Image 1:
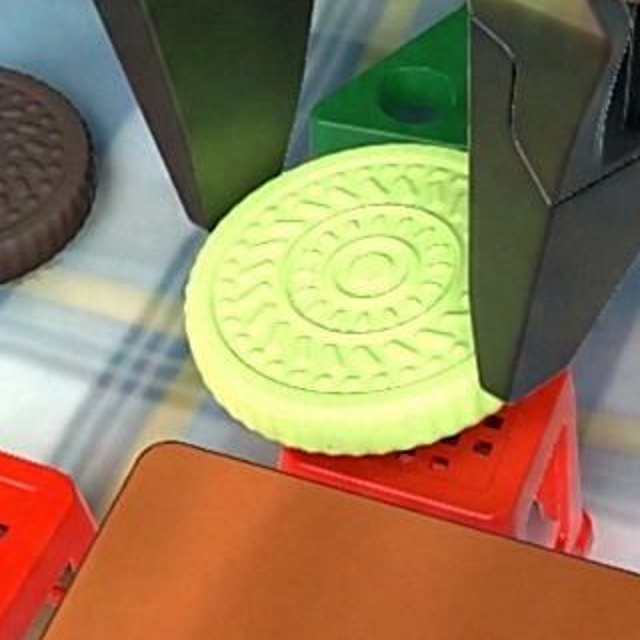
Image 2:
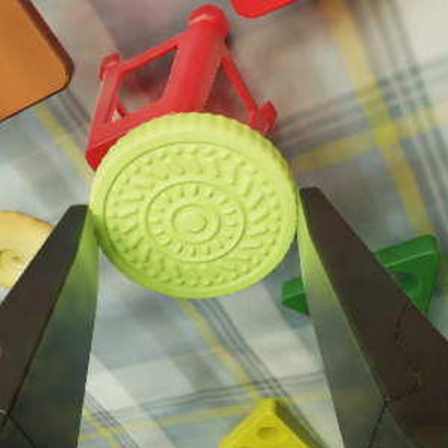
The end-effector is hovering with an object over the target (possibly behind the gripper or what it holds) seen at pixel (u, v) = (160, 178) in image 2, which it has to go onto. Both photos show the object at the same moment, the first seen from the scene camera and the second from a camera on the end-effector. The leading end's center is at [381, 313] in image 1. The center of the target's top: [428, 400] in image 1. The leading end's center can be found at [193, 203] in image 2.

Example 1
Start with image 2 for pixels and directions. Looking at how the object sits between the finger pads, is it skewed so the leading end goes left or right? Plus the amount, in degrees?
0°

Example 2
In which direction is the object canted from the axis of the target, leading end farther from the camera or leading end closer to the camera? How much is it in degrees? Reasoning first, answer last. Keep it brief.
Leading end at [193, 203]
10 mm back along its center line: [193, 230]
If it were straight, that would be at [186, 233]
The difference has a component of 4.6 px closer to the camera
At about 3.54 px/mm, that's 4.6 / 3.54 = 1.3 mm
Its back end leans asin(1.3 / 10) = 7° that way, so its leading end points farther from the camera
Answer: farther, 7°

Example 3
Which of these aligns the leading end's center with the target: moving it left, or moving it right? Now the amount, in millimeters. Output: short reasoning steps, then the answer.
Leading end at [193, 203], target at [160, 178]
Gap along the axis ≈ 7.5 mm
Pushed straight on, it lands at [198, 182]
Its miss has a component of 38.2 px right
Scale that way ≈ 4.36 px/mm
Offset = 38.2 / 4.36 = 8.8 mm
Answer: left, 8.8 mm

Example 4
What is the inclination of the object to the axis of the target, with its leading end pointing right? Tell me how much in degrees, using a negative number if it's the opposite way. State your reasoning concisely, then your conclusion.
Leading end at [193, 203]
10 mm back along its center line: [193, 230]
If it were straight, that would be at [186, 233]
The difference has a component of 5.9 px right
At about 4.86 px/mm, that's 5.9 / 4.86 = 1.2 mm
Its back end leans asin(1.2 / 10) = 7° that way, so its leading end points left
Answer: -7

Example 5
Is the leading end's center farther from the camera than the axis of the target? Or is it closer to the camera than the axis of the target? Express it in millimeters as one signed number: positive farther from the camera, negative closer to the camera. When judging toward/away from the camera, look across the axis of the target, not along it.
-1.9

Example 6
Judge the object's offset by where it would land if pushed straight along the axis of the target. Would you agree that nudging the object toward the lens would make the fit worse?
Yes
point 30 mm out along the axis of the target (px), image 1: [437, 219]
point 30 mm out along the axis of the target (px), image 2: [129, 271]
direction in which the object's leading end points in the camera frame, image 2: [0.06, -0.58, 0.82]
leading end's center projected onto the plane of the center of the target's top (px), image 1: [380, 355]

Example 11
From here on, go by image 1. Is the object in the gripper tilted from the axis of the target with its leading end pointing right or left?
right

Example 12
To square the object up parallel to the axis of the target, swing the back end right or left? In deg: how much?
right, 10°
